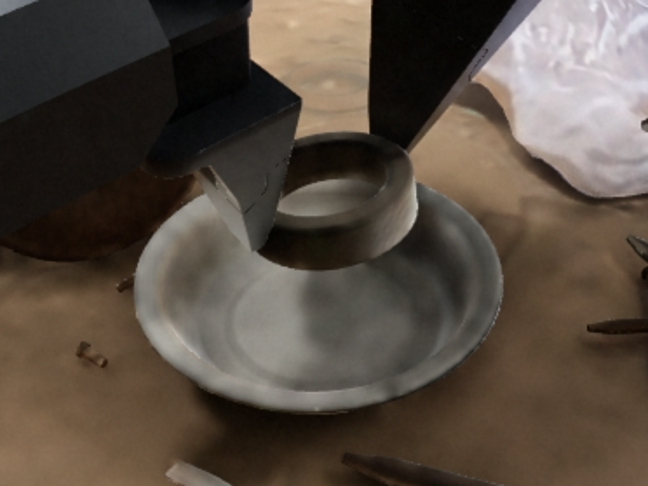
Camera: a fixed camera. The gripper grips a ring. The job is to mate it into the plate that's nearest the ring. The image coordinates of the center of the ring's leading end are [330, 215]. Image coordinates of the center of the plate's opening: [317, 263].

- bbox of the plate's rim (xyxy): [146, 170, 489, 397]
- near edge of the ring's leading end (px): [333, 271]

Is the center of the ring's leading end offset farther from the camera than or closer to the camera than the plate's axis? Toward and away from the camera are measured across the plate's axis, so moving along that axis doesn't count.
farther

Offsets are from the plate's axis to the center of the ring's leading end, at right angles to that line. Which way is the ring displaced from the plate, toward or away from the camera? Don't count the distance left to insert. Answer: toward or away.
away
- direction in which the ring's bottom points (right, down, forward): [0.17, 0.85, 0.49]
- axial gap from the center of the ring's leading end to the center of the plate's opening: 10.3 mm

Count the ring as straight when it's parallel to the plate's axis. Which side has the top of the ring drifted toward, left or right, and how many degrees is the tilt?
Left, 7°
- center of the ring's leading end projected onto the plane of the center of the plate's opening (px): [331, 244]
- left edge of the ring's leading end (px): [246, 226]
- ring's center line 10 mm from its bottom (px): [325, 186]
